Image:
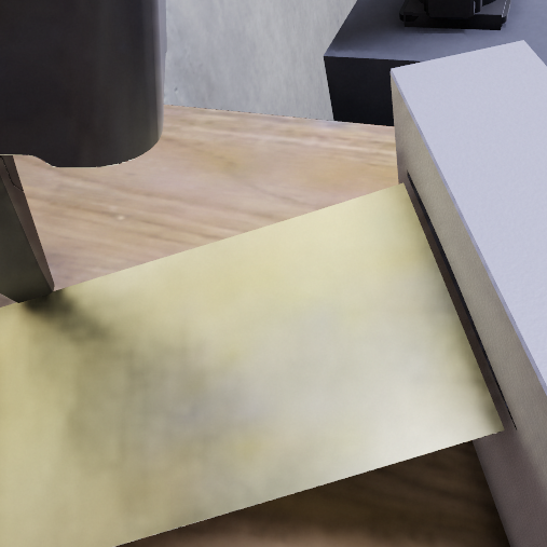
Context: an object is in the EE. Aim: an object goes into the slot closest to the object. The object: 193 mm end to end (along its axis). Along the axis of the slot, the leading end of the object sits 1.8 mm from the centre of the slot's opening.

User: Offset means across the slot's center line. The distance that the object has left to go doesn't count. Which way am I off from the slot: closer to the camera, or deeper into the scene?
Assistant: Deeper into the scene.

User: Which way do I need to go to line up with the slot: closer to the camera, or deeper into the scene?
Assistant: Closer to the camera.

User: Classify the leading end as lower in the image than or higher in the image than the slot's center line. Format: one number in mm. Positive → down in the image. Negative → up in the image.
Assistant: +2.1

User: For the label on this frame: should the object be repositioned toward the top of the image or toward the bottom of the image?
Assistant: Top

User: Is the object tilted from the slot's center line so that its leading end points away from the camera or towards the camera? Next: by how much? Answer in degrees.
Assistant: towards, 5°

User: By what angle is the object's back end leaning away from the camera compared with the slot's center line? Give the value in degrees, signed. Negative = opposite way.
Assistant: +5

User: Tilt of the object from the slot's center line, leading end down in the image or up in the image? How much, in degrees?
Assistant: up, 4°

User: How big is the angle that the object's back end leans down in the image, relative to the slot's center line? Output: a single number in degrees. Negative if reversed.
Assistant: +4

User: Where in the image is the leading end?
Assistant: (444, 282)

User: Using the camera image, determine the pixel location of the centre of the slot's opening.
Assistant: (451, 272)

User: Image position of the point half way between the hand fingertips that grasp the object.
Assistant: (8, 417)

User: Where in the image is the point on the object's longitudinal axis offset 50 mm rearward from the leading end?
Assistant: (261, 338)

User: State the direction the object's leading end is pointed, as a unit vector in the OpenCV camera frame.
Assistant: [0.96, -0.29, -0.02]

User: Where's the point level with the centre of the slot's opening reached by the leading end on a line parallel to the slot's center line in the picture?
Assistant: (451, 281)

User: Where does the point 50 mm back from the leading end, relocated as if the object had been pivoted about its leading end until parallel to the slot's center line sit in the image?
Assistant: (256, 327)
